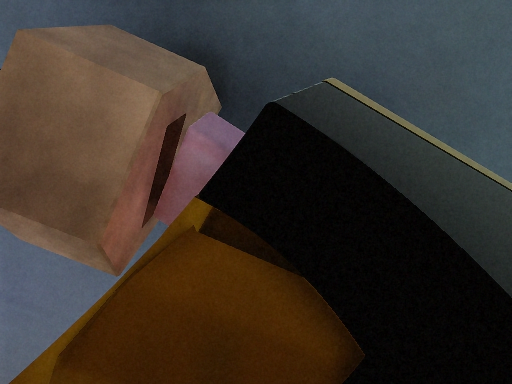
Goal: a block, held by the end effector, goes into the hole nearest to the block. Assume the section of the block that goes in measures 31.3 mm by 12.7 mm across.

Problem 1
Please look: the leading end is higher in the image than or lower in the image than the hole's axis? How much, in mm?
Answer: 3.1 mm higher

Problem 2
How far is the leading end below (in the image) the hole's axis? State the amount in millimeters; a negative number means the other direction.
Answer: -3.1

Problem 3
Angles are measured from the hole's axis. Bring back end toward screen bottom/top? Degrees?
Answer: Toward screen top, 10°

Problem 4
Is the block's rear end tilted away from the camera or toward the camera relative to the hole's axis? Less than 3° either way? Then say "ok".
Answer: ok

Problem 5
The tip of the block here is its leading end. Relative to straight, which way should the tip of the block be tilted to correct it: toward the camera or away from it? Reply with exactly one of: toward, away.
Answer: toward

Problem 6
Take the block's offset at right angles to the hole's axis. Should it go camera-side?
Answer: No.

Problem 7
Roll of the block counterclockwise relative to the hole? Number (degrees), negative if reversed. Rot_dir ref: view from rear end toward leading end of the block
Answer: 7
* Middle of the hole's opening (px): (163, 172)
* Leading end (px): (178, 165)
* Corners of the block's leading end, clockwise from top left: (185, 125), (211, 106), (172, 193), (148, 218)
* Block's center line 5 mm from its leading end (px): (195, 176)
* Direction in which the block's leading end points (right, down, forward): [-0.84, -0.54, -0.04]
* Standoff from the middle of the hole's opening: 3.9 mm
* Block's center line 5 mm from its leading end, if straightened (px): (196, 173)
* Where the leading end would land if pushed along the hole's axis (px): (163, 159)
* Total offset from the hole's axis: 6.5 mm
